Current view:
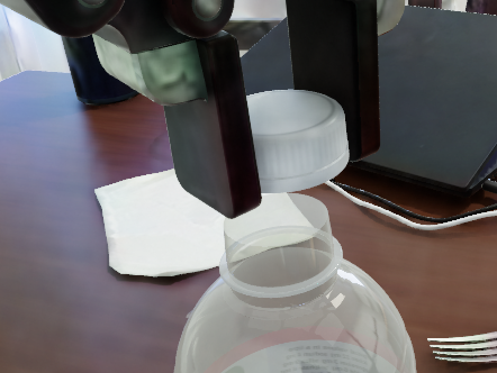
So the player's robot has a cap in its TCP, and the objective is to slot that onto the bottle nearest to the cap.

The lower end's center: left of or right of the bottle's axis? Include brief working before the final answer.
Lower end at (283, 161), bottle at (275, 218)
Gap along the axis ≈ 16.6 mm
Pushed straight on, it lands at (291, 226)
Its miss has a component of 13.9 px right
Scale that way ≈ 4.37 px/mm
Offset = 13.9 / 4.37 = 3.2 mm
=> right
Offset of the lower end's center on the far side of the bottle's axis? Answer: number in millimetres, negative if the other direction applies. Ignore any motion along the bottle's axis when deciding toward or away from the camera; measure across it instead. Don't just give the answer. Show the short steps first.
Lower end at (283, 161), bottle at (275, 218)
Gap along the axis ≈ 16.6 mm
Pushed straight on, it lands at (291, 226)
Its miss has a component of 10.8 px closer to the camera
Scale that way ≈ 2.18 px/mm
Offset = 10.8 / 2.18 = 5.0 mm
=> -5.0
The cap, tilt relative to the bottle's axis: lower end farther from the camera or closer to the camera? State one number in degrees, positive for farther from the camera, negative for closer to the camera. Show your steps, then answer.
If it were straight, the cap would be seen about 65° from end-on
It's seen about 63° from end-on
Its rear end leans 65 - 63 = 2° closer to the camera, so its lower end points farther from the camera
=> 2
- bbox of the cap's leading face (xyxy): [216, 133, 349, 194]
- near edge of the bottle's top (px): (278, 246)
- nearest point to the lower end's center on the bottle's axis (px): (267, 153)
